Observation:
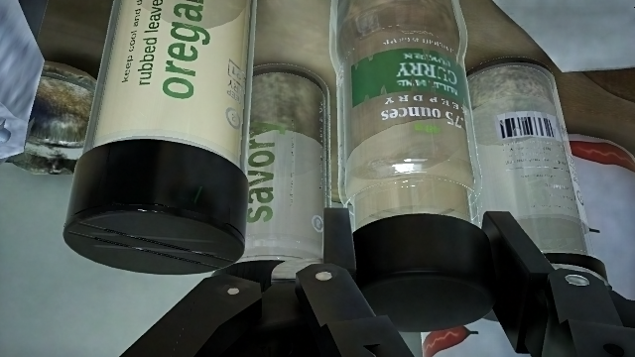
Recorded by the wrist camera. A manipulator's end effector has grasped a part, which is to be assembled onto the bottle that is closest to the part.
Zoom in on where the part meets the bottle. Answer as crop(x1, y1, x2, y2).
crop(330, 137, 550, 357)
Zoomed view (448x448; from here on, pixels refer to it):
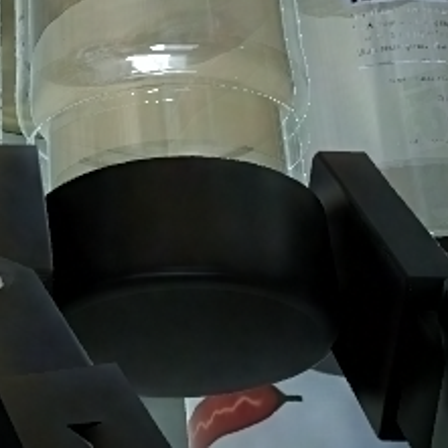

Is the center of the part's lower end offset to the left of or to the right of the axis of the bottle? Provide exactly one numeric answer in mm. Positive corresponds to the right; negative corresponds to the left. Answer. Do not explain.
0.2

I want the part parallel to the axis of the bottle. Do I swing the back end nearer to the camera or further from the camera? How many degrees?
7 degrees further

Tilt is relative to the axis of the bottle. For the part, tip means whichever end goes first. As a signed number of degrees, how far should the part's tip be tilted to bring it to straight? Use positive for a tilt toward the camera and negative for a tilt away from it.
+7°
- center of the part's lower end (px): x=172, y=230
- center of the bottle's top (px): x=169, y=201
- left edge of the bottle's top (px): x=34, y=210
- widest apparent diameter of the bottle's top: 273 px
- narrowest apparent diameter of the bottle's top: 100 px
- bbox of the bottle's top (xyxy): [34, 145, 307, 247]
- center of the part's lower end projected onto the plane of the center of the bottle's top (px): x=170, y=201
